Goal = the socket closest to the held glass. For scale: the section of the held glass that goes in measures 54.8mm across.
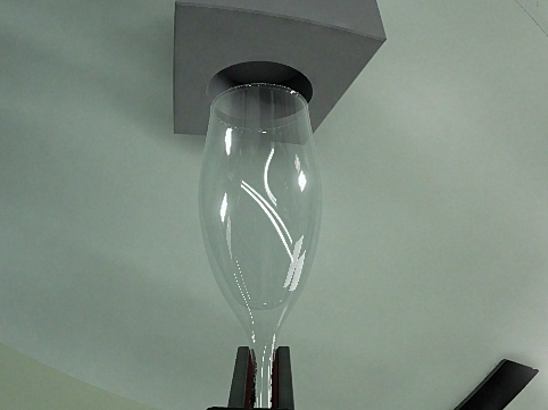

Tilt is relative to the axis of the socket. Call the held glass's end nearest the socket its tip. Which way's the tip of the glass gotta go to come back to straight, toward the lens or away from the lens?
Away

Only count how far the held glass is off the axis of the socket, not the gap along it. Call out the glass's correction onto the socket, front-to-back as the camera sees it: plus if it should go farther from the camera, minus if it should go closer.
+12.7 mm

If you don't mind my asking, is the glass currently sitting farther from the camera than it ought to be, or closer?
closer
